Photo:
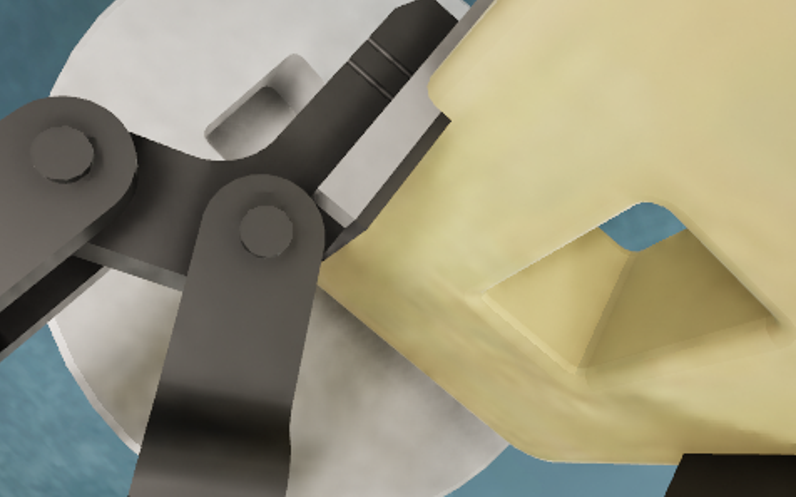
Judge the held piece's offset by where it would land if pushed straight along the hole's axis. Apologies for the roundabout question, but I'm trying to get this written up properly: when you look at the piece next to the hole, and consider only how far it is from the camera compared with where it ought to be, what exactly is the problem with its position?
It's too far from the camera
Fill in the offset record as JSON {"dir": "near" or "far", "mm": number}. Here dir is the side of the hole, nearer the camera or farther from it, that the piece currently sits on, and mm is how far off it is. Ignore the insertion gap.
{"dir": "far", "mm": 10.3}
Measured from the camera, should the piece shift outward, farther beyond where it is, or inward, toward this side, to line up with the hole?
Inward
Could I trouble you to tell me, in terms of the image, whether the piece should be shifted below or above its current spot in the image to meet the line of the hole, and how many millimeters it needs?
Above, 24.6 mm
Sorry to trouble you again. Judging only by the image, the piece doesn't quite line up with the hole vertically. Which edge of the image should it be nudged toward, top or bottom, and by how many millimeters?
Top, 24.6 mm
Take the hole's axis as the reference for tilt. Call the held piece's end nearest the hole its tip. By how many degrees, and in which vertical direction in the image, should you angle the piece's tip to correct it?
9° up
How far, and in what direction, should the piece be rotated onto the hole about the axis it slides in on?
3 degrees clockwise
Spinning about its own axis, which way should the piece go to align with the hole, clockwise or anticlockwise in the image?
It should go clockwise.
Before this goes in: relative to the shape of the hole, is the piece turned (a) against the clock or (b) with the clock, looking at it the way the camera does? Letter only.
a
